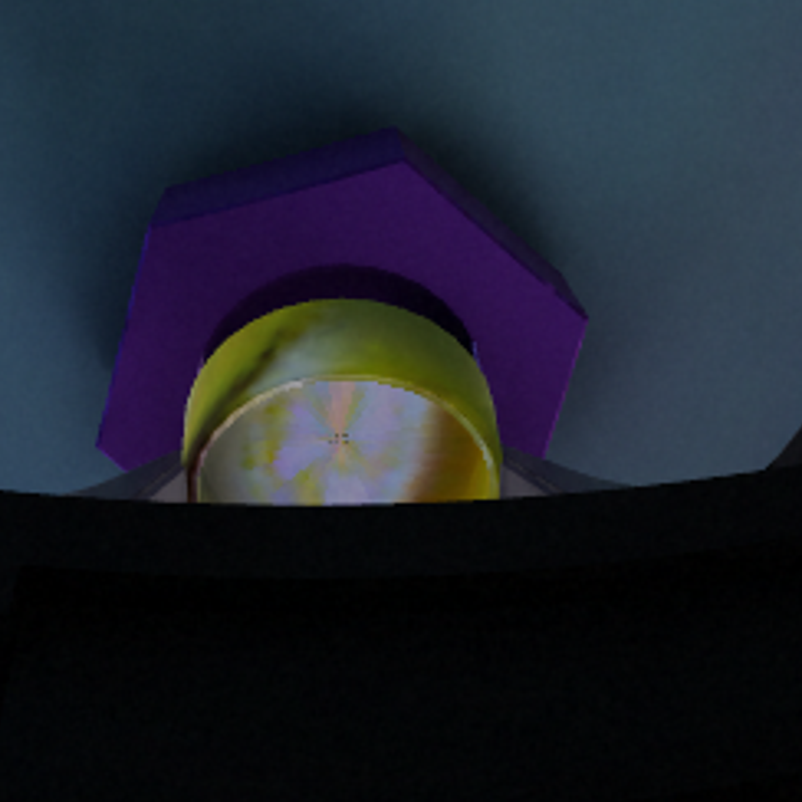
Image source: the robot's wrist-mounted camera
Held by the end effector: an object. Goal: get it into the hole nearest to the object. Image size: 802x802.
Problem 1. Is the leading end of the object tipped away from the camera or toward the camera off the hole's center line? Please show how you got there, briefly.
If it were straight, the object would be seen about 26° from end-on
It's seen about 30° from end-on
Its tail end leans 30 - 26 = 4° away from the camera, so its leading end points toward the camera
Final answer: toward
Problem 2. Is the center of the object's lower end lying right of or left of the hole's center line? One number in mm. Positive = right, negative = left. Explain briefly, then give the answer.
Leading end at [339, 429], hole at [340, 393]
Gap along the axis ≈ 18.5 mm
Pushed straight in, it lands at [337, 374]
Its miss has a component of 1.9 px left
Scale that way ≈ 7.19 px/mm
Offset = 1.9 / 7.19 = 0.3 mm
Final answer: -0.3
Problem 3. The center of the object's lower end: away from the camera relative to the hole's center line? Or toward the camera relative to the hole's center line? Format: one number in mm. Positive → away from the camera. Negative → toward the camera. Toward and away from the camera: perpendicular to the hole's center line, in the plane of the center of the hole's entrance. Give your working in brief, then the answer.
Leading end at [339, 429], hole at [340, 393]
Gap along the axis ≈ 18.5 mm
Pushed straight in, it lands at [337, 374]
Its miss has a component of 19.7 px toward the camera
Scale that way ≈ 6.27 px/mm
Offset = 19.7 / 6.27 = 3.1 mm
Final answer: -3.1
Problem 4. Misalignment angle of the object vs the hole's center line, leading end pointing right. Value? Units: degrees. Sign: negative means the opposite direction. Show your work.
Leading end at [339, 429]
10 mm back along its center line: [342, 468]
If it were straight, that would be at [341, 463]
The difference has a component of 0.5 px right
At about 8.54 px/mm, that's 0.5 / 8.54 = 0.1 mm
Its tail end leans asin(0.1 / 10) = 1° that way, so its leading end points left
Final answer: -1
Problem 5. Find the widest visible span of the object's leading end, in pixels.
307
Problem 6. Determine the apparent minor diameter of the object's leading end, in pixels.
251
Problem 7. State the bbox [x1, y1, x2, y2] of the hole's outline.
[197, 264, 481, 512]
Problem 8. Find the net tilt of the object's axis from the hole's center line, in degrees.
4
